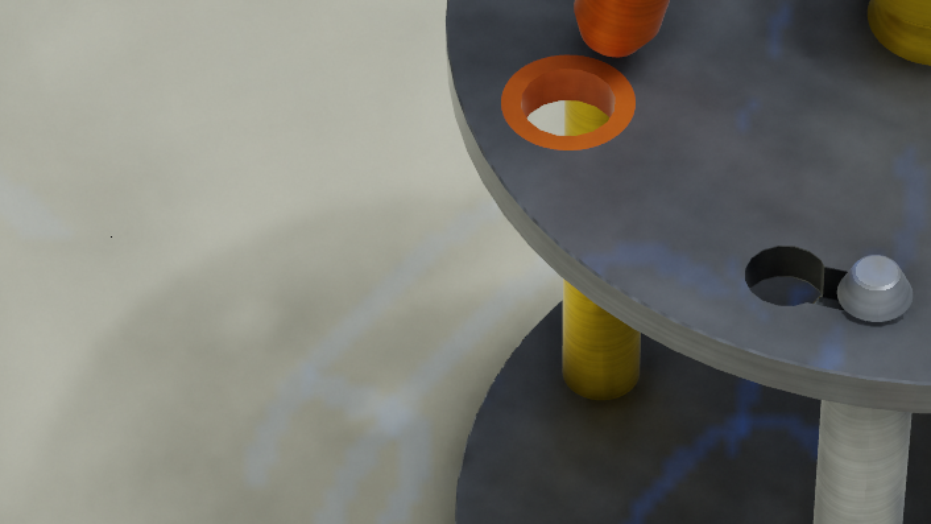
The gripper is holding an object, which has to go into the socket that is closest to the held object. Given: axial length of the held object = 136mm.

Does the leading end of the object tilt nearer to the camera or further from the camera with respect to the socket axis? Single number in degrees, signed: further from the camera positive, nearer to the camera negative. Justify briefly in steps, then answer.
If it were straight, the object would be seen about 46° from end-on
It's seen about 45° from end-on
Its upper end leans 46 - 45 = 1° nearer to the camera, so its leading end points further from the camera
Final answer: 1
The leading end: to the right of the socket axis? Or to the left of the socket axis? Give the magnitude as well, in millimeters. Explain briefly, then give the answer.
Leading end at [610, 33], socket at [568, 102]
Gap along the axis ≈ 4.5 mm
Pushed straight in, it lands at [610, 57]
Its miss has a component of 41.3 px to the right
Scale that way ≈ 7.45 px/mm
Offset = 41.3 / 7.45 = 5.5 mm
Final answer: 5.5 mm right
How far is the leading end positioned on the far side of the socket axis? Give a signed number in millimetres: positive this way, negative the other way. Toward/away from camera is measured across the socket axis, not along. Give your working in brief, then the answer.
Leading end at [610, 33], socket at [568, 102]
Gap along the axis ≈ 4.5 mm
Pushed straight in, it lands at [610, 57]
Its miss has a component of 45.5 px further from the camera
Scale that way ≈ 5.27 px/mm
Offset = 45.5 / 5.27 = 8.6 mm
Final answer: 8.6
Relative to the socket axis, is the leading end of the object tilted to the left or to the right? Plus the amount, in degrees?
13° left
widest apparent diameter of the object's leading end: 73 px
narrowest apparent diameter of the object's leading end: 52 px
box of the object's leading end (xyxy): [575, 6, 646, 60]
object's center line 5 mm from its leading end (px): [619, 8]
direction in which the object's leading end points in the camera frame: [-0.20, 0.62, 0.76]
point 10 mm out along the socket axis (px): [568, 49]
